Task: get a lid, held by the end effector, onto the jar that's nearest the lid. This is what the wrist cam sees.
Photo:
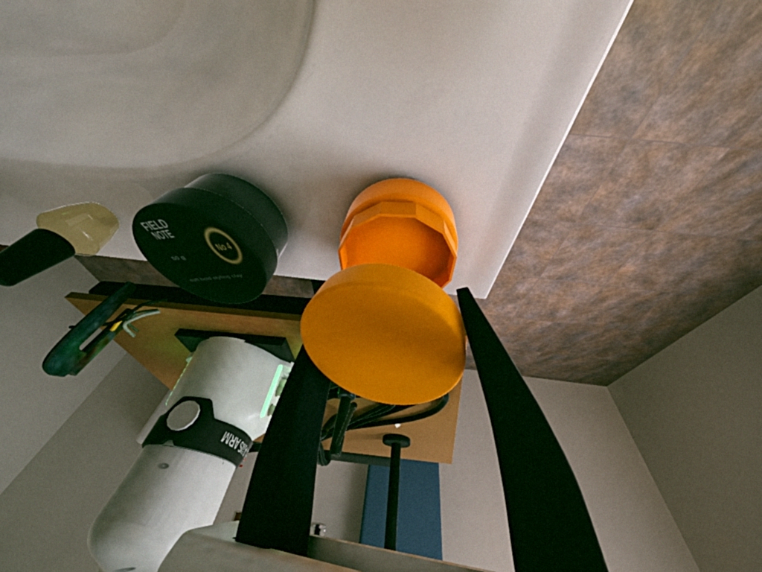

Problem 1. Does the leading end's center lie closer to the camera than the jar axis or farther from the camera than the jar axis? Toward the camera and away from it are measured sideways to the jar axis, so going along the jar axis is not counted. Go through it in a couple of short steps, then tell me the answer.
Leading end at x=385, y=329, jar at x=395, y=266
Gap along the axis ≈ 38.0 mm
Pushed straight on, it lands at x=391, y=276
Its miss has a component of 10.2 px farther from the camera
Scale that way ≈ 1.29 px/mm
Offset = 10.2 / 1.29 = 7.9 mm
=> Farther
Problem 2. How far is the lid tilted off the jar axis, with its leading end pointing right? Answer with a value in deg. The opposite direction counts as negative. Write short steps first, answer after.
Leading end at x=385, y=329
10 mm back along its center line: x=380, y=344
If it were straight, that would be at x=383, y=346
The difference has a component of 3.1 px left
At about 2.18 px/mm, that's 3.1 / 2.18 = 1.4 mm
Its tail end leans asin(1.4 / 10) = 8° that way, so its leading end points right
=> 8
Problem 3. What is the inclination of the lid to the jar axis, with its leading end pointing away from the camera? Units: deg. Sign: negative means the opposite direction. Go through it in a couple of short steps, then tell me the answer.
If it were straight, the lid would be seen about 54° from end-on
It's seen about 45° from end-on
Its tail end leans 54 - 45 = 9° closer to the camera, so its leading end points farther from the camera
=> 9
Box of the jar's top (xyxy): [338, 213, 456, 305]
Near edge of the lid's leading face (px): x=395, y=263
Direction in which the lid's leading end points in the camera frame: [0.24, -0.55, 0.80]
